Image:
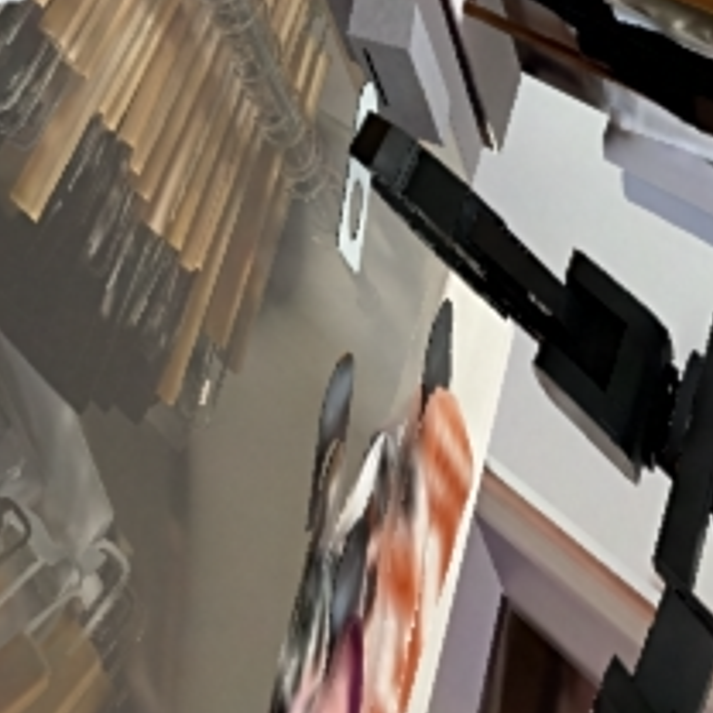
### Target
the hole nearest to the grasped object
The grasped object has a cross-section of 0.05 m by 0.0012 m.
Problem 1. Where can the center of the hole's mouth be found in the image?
(376, 78)
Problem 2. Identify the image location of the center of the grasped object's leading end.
(372, 84)
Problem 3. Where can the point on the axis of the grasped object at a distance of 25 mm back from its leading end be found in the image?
(365, 130)
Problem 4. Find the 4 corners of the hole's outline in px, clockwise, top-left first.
(364, 54), (369, 55), (387, 101), (382, 100)
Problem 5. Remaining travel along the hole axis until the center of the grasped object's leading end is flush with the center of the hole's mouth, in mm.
2.4 mm
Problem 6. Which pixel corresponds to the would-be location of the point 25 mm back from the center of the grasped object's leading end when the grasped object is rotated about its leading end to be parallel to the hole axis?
(364, 127)
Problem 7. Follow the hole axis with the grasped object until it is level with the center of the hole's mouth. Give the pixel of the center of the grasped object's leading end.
(372, 80)
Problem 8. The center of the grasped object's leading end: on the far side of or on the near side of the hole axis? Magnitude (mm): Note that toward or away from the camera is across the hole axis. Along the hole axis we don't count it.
Hard to tell from this view: probably between 1.0 mm to the far side and 21.0 mm to the far side. A closer look or another angle would help.
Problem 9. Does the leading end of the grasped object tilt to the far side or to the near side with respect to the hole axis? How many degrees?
near side, 7°
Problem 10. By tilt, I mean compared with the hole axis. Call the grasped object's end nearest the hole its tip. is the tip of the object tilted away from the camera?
no
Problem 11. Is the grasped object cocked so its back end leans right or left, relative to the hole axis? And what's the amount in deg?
right, 2°
